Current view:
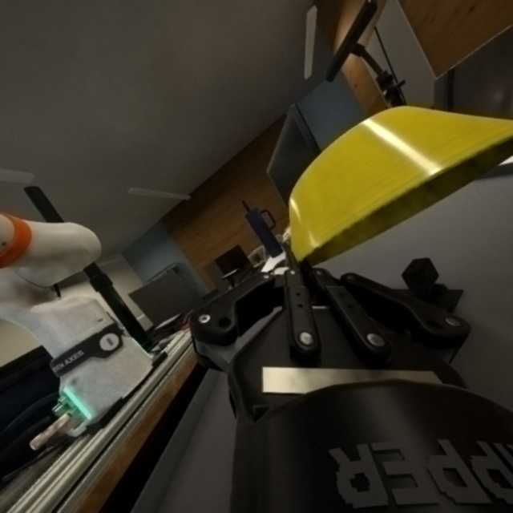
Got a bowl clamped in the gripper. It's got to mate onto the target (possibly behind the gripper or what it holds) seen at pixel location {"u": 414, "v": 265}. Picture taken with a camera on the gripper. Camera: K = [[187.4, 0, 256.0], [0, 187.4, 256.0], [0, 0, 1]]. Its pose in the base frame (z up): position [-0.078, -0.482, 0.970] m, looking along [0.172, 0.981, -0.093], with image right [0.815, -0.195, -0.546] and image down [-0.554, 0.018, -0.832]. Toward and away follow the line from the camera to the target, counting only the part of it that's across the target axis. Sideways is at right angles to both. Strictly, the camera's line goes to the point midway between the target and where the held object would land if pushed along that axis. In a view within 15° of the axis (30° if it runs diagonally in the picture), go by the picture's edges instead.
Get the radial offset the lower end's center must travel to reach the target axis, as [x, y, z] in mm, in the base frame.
[17.3, 8.2, 0.0]
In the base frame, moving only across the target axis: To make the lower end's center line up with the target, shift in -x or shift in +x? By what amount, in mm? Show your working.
Move right ≈ 6.5 mm, along [0.71, -0.70, 0.00]
Move away from the camera ≈ 18.0 mm, along [0.70, 0.71, 0.00]
x: 6.5 × 0.71 + 18.0 × 0.7 = 17.2 mm
Answer: +x, 17.2 mm
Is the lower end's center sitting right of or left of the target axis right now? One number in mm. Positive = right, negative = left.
-6.5
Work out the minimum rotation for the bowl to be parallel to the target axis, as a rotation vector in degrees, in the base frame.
[19, -10, 0]
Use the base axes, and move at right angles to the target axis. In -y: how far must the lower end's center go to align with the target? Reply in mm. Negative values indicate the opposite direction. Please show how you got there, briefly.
Move right ≈ 6.5 mm, along [0.71, -0.70, 0.00]
Move away from the camera ≈ 18.0 mm, along [0.70, 0.71, 0.00]
y: 6.5 × -0.7 + 18.0 × 0.71 = 8.2 mm
Answer: -8.2
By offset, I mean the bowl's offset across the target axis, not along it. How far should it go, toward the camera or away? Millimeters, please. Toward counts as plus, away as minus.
-18.0 mm
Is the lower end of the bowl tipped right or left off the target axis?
Right
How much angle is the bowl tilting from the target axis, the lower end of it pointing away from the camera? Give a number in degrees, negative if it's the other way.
-21
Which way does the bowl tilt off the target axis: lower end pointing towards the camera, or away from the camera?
Towards
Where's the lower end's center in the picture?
(382, 225)
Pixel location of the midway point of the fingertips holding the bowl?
(294, 260)
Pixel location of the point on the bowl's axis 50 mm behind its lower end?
(351, 182)
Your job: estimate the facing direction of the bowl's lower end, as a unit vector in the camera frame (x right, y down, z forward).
[0.43, 0.87, -0.25]
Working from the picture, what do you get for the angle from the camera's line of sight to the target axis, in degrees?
63°
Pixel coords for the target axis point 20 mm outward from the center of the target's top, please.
(404, 248)
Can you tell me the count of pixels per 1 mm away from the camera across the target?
0.5
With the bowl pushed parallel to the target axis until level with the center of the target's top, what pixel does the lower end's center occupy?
(411, 276)
